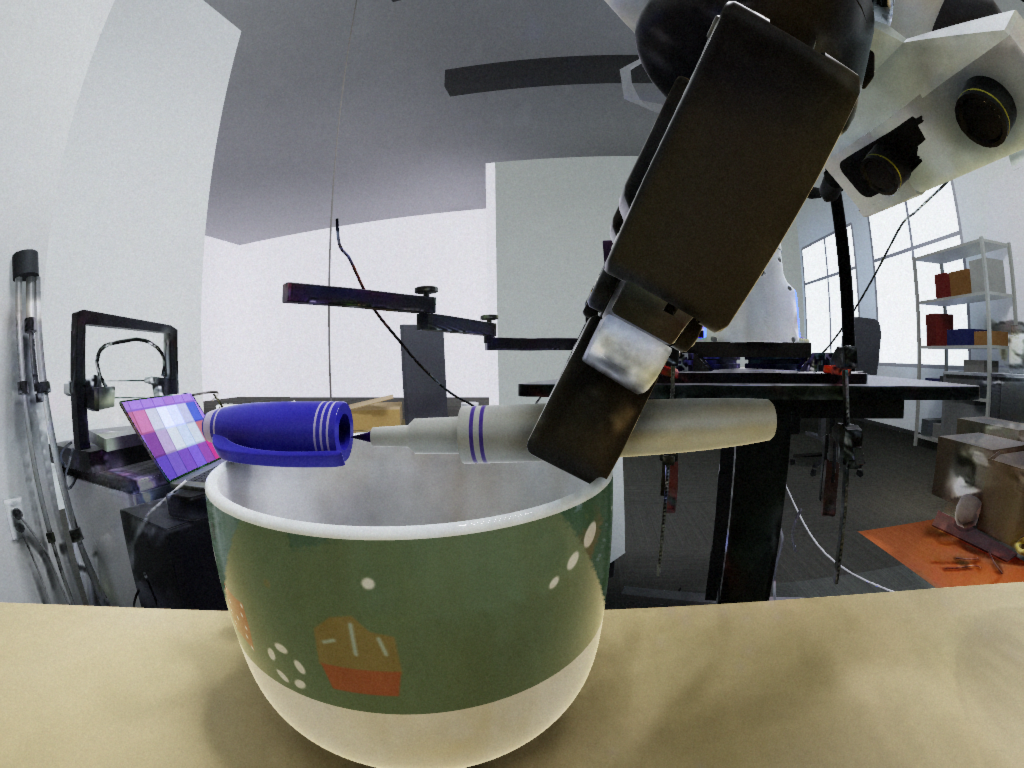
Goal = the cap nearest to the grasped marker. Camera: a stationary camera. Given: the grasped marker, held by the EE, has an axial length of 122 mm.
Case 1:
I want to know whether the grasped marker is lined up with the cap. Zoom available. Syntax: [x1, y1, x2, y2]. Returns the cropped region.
[300, 370, 430, 500]
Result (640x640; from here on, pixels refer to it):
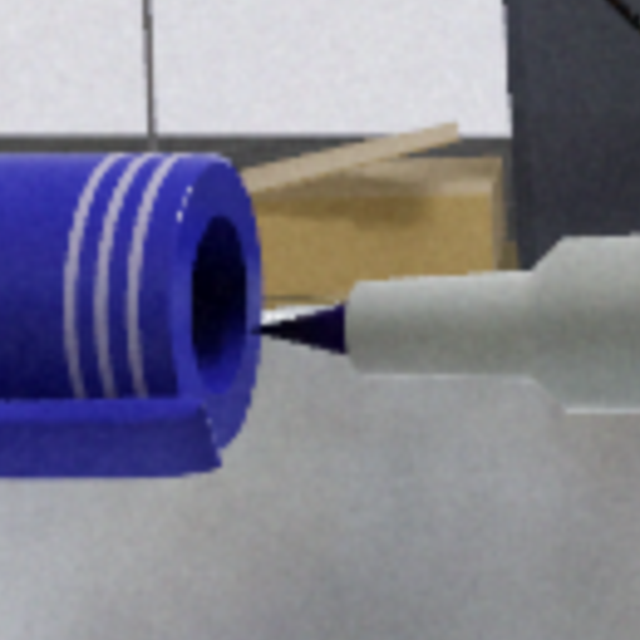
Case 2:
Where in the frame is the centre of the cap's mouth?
[219, 305]
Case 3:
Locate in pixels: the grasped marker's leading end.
[244, 330]
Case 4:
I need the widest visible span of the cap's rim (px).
181
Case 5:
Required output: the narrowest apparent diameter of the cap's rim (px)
57
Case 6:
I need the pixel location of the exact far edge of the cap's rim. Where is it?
[247, 306]
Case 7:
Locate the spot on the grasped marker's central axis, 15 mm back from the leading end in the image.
[472, 327]
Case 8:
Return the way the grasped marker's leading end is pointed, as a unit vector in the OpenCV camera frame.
[-0.99, 0.05, 0.11]
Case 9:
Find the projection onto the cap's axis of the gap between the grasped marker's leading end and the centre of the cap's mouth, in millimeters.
2
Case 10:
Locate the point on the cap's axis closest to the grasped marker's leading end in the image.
[246, 306]
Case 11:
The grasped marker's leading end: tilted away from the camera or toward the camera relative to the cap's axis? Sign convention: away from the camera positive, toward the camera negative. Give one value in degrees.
+8
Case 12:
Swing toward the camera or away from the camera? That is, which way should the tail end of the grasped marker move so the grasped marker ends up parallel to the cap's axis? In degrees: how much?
8° away
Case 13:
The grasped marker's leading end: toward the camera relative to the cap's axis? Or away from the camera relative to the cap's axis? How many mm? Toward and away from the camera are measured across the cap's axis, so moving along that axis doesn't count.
0 mm
